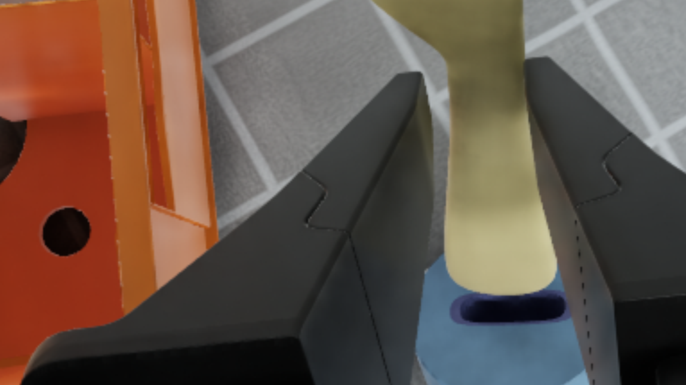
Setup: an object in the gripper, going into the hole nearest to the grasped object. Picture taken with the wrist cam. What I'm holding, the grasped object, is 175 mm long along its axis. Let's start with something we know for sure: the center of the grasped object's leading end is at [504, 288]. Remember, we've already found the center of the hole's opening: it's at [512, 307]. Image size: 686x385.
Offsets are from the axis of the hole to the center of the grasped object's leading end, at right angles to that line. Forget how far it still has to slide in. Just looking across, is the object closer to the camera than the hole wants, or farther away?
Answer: closer
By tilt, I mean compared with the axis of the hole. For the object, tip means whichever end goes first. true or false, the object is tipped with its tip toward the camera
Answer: false
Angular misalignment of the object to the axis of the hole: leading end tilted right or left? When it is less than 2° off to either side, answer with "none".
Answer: Left
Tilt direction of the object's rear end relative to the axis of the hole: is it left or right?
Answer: Right
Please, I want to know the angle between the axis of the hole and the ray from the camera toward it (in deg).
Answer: 35
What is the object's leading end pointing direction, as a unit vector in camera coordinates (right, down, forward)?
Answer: [0.04, 0.53, 0.85]
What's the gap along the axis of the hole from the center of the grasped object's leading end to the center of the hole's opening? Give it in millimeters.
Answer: 13.8 mm
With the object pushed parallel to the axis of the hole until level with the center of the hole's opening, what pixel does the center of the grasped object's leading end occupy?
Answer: [513, 325]
